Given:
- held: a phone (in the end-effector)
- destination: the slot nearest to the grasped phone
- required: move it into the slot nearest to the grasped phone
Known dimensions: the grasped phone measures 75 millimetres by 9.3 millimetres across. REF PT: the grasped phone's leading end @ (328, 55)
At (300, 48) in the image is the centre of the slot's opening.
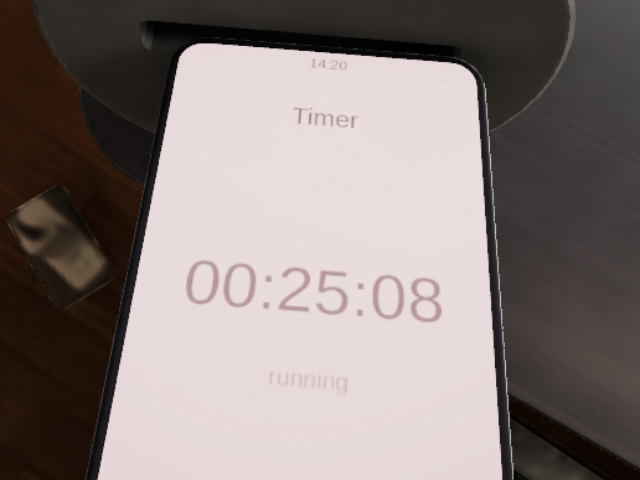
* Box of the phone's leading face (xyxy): [190, 32, 468, 77]
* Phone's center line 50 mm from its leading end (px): (316, 241)
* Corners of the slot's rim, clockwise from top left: (137, 19), (464, 46), (453, 76), (144, 50)
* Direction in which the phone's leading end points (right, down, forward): [0.06, -0.83, 0.55]
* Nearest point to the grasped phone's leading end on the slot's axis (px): (300, 53)
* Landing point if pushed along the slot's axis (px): (328, 51)

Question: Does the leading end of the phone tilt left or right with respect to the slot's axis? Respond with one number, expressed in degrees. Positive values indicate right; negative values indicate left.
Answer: 0

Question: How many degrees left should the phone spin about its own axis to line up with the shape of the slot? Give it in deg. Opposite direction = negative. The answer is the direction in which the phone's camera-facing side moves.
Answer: -1

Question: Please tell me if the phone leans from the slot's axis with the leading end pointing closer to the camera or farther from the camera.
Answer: Farther
